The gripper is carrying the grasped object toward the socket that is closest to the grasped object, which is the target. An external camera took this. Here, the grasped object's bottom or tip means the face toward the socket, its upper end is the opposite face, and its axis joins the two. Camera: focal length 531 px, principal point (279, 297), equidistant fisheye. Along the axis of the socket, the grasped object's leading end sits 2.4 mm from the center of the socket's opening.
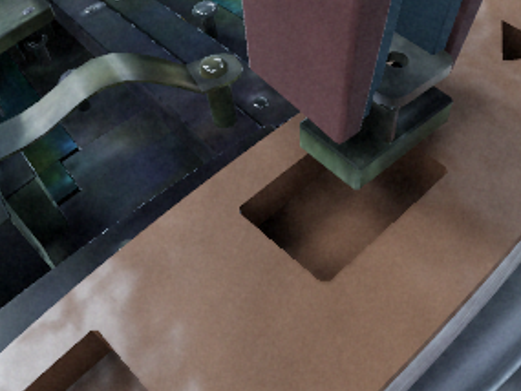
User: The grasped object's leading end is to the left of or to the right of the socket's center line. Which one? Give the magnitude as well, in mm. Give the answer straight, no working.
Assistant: 4.2 mm right
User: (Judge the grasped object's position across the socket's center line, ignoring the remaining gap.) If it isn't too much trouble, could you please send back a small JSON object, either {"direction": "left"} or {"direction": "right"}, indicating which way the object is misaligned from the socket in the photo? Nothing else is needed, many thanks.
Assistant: {"direction": "right"}
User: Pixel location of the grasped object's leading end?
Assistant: (376, 130)
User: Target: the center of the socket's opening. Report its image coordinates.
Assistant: (346, 187)
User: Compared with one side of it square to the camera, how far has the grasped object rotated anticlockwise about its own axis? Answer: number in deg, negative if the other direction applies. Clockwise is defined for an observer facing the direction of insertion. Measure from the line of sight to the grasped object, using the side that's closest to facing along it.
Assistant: -36
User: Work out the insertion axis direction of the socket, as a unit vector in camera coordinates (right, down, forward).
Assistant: [0.08, 0.45, 0.89]
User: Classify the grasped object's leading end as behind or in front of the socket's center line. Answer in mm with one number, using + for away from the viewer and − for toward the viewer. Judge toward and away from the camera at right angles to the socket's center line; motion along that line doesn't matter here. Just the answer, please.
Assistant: 10.6
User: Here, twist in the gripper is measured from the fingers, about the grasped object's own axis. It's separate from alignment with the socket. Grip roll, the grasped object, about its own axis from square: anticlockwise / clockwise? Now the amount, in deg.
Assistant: 1° anticlockwise
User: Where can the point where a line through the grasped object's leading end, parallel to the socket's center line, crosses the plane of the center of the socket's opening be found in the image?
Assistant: (375, 140)
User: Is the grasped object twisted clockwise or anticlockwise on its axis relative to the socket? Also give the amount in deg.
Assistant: 2° clockwise
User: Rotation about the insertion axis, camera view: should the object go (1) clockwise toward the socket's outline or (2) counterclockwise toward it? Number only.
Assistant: 2
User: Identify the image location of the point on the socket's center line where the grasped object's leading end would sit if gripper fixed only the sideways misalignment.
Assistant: (346, 178)
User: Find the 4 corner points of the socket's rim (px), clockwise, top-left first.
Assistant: (235, 209), (362, 112), (450, 170), (324, 285)
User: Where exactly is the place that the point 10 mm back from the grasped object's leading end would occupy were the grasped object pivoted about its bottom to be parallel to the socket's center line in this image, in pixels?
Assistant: (380, 84)
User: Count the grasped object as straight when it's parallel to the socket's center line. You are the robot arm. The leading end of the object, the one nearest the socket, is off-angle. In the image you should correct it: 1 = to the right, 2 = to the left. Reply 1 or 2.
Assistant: 1
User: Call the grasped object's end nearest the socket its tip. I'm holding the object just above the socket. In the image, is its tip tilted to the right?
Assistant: No
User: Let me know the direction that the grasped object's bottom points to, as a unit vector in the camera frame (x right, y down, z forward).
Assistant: [0.04, 0.43, 0.90]
